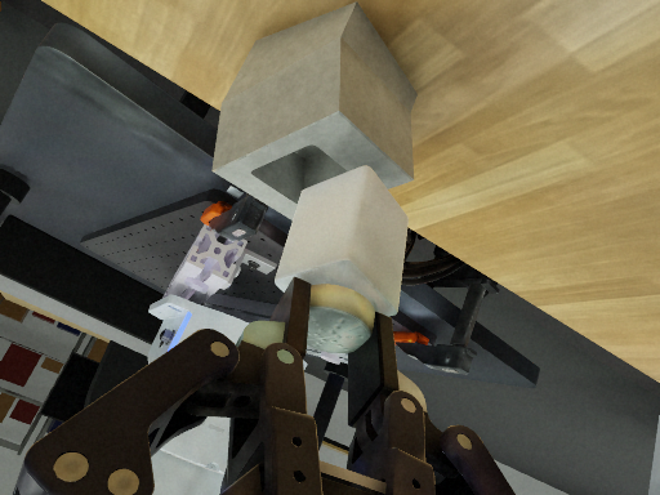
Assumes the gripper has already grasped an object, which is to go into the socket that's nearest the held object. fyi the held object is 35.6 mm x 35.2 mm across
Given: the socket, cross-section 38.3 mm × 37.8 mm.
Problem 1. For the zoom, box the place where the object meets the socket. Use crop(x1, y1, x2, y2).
crop(200, 80, 550, 430)
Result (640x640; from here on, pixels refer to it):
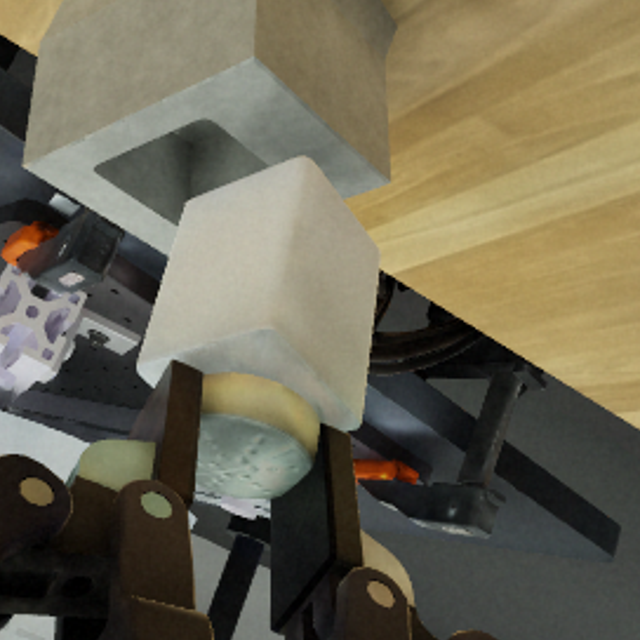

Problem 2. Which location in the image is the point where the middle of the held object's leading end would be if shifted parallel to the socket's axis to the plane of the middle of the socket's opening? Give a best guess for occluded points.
(284, 162)

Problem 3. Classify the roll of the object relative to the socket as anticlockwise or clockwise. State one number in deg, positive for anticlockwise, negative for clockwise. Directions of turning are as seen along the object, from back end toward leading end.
-1

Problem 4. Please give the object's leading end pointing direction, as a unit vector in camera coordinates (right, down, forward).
[0.18, -0.75, 0.63]

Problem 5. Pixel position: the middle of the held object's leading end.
(284, 225)

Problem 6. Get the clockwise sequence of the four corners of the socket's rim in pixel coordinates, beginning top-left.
(88, 168), (206, 115), (299, 190), (185, 232)

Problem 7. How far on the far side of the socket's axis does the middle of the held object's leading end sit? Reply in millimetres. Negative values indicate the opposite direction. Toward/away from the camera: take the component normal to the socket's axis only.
-8.8

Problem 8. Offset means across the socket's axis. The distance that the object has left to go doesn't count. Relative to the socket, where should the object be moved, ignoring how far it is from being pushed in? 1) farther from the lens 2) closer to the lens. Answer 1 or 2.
1

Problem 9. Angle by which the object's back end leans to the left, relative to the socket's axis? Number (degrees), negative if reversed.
9

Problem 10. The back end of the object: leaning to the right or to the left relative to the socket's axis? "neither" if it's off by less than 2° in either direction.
left

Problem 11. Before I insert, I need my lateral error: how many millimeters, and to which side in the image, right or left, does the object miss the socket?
22.1 mm, right

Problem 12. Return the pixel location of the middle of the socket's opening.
(195, 179)

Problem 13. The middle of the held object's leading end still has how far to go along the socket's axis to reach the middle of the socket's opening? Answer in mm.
17.9 mm

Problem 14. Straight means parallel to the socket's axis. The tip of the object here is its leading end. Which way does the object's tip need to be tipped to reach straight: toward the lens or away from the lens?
Toward the lens, by 14°.

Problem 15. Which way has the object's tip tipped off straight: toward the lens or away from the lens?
Away from the lens, by 14°.

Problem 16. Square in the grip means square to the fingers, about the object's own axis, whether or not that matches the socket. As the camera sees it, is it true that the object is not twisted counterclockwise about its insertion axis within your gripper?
Yes

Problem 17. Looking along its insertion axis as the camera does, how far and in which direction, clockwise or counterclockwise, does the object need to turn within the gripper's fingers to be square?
It needs to turn 30° counterclockwise in the fingers.

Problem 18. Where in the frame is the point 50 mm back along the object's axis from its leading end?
(248, 396)
